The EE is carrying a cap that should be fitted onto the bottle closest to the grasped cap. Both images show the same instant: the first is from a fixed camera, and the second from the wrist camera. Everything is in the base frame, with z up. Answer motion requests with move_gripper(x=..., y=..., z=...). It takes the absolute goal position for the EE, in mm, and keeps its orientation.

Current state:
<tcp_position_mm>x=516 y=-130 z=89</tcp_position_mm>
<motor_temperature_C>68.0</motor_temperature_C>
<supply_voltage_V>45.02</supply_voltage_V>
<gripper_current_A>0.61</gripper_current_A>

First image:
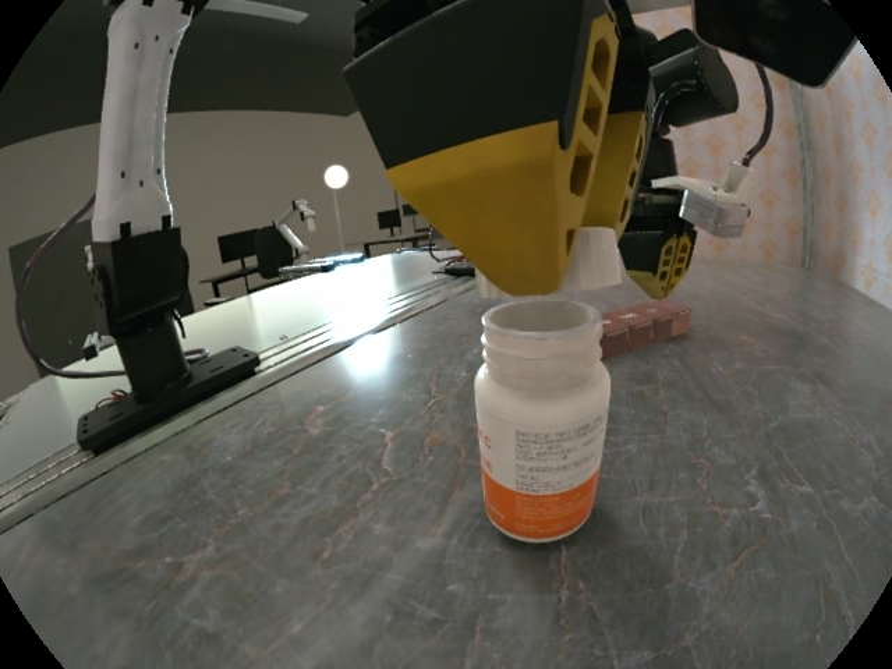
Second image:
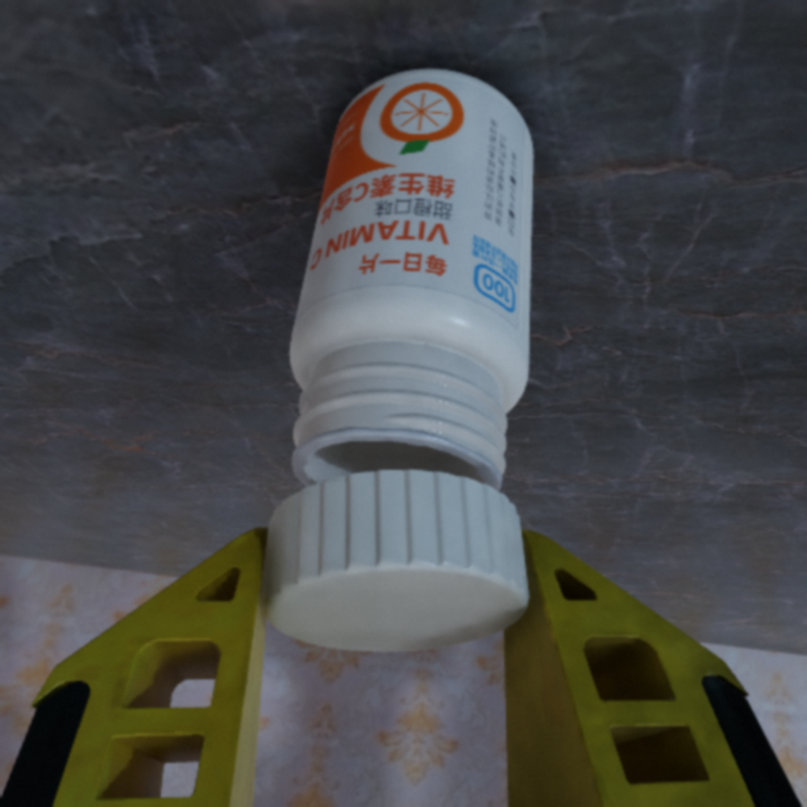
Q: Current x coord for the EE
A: 516 mm
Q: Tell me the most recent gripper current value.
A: 0.61 A
